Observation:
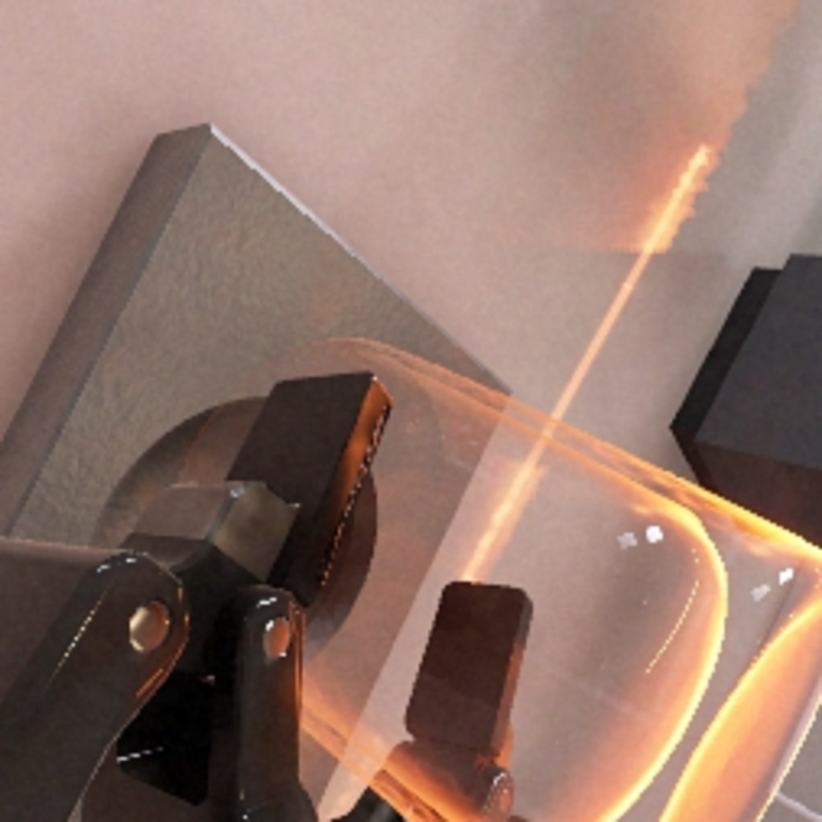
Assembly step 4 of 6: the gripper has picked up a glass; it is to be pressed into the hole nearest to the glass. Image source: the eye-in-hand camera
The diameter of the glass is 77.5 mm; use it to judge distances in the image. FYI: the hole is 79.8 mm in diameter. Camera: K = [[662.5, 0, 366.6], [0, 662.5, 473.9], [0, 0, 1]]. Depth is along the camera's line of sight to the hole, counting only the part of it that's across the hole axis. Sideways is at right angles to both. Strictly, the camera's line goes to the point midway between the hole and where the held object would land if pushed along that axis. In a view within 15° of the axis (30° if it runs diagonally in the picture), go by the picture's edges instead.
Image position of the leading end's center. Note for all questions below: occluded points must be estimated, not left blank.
(327, 506)
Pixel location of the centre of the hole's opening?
(252, 560)
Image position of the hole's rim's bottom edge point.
(162, 708)
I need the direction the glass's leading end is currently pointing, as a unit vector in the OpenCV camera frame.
[-0.62, -0.34, 0.71]
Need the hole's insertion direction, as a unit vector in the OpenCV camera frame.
[-0.64, -0.27, 0.72]
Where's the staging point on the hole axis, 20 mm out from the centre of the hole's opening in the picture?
(300, 593)
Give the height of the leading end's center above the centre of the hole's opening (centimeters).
1.4
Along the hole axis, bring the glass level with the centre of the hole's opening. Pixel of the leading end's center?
(293, 489)
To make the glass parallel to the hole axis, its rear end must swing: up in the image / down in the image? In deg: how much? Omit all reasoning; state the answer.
4.1° up
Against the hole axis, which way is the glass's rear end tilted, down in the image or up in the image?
down
